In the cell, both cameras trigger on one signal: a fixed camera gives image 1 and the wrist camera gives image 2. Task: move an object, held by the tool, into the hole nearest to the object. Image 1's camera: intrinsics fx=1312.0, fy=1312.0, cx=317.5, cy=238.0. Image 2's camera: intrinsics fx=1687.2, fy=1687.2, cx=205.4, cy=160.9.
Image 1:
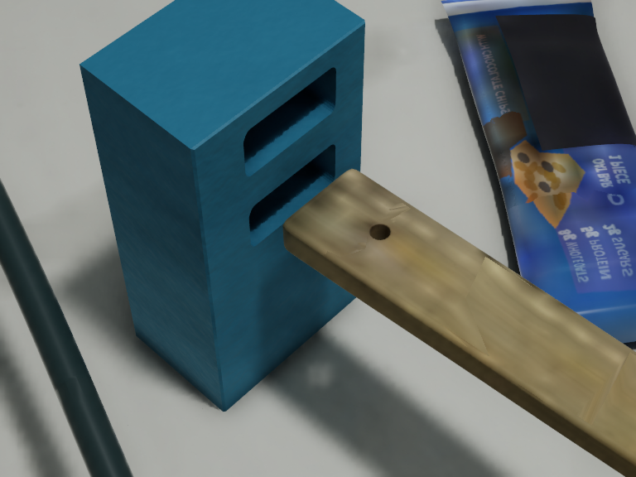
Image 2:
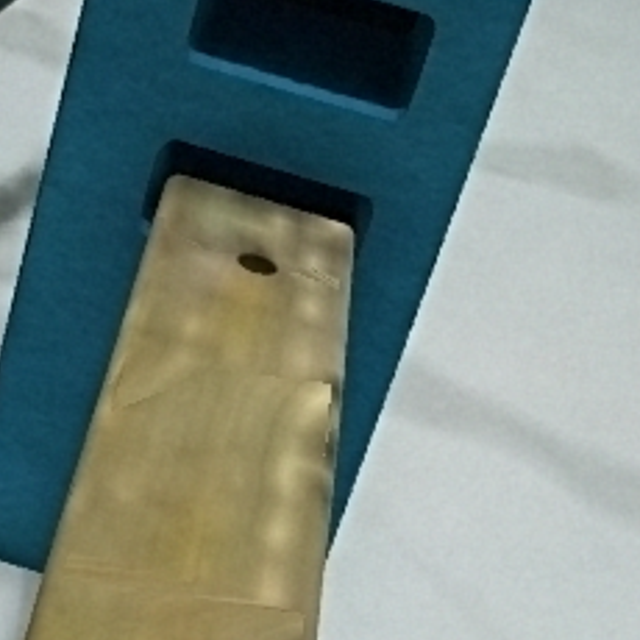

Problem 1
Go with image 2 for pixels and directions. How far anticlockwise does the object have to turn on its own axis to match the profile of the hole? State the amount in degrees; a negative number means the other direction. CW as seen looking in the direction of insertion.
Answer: 0
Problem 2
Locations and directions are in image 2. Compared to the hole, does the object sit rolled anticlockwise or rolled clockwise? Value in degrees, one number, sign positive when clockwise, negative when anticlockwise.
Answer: 0
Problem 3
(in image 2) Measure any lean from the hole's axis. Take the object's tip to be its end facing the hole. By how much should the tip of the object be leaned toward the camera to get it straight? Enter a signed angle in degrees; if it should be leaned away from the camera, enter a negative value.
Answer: 2°
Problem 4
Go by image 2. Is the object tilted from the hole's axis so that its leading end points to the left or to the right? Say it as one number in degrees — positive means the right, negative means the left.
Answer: -1
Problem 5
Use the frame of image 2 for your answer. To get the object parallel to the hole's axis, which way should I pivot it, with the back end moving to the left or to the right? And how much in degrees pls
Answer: 1 degree left
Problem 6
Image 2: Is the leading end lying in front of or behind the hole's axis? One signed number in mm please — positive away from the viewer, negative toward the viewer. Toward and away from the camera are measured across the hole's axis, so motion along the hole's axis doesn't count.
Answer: -2.2
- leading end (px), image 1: (316, 205)
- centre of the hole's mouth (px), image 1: (293, 195)
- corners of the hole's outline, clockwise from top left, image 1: (248, 210), (335, 141), (335, 181), (251, 249)
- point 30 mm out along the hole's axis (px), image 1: (387, 265)
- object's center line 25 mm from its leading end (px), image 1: (397, 262)
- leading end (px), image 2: (253, 227)
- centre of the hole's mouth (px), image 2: (254, 216)
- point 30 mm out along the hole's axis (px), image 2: (223, 333)
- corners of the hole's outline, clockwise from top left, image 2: (161, 135), (378, 199), (345, 295), (134, 232)
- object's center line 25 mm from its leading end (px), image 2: (232, 324)
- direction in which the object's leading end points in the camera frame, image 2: [0.12, -0.40, 0.91]
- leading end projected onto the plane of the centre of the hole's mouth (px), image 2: (259, 202)
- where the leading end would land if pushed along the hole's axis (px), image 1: (293, 189)
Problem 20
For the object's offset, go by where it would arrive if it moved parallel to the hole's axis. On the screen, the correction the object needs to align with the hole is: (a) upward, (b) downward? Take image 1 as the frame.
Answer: (b) downward
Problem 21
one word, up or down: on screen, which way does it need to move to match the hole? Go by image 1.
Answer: down
